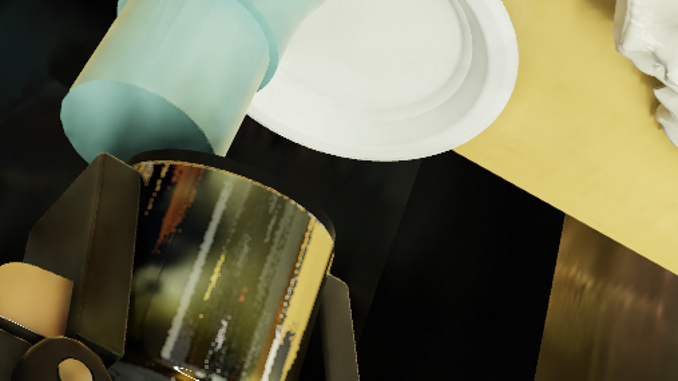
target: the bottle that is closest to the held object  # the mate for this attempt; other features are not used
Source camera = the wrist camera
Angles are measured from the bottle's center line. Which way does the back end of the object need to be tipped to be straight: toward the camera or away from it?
The back end needs to be tipped toward the camera.

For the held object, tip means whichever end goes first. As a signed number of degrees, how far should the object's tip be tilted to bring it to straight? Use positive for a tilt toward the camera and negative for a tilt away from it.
-9.5°

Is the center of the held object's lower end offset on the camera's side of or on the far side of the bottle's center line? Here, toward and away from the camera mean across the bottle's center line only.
Camera's side

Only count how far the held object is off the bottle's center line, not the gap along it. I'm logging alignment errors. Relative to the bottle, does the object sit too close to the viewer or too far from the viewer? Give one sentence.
It sits too close to the viewer.

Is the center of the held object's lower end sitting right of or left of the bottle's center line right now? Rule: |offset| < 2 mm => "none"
Right

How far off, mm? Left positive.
-19 mm

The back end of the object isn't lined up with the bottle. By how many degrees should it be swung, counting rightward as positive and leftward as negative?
-5.0°

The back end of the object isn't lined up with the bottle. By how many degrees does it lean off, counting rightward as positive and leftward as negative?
+5.0°
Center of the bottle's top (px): [136, 143]
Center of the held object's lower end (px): [228, 206]
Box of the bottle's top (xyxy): [60, 82, 216, 198]
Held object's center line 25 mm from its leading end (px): [177, 348]
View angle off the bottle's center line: 55.5°
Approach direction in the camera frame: [0.33, -0.72, 0.61]
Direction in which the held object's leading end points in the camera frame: [0.30, -0.83, 0.47]
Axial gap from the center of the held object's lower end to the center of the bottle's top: 18 mm
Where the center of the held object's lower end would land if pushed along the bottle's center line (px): [263, 128]
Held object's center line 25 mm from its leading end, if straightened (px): [169, 334]
